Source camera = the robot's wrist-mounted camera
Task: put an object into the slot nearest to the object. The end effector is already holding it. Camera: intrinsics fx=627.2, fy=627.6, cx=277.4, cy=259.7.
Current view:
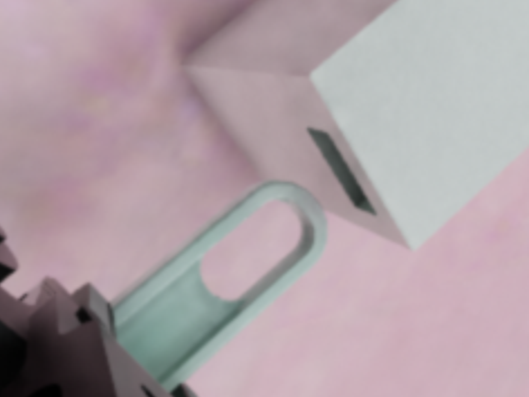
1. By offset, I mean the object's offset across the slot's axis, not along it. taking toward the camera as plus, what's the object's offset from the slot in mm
-6.9 mm
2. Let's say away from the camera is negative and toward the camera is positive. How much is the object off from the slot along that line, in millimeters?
-6.9 mm
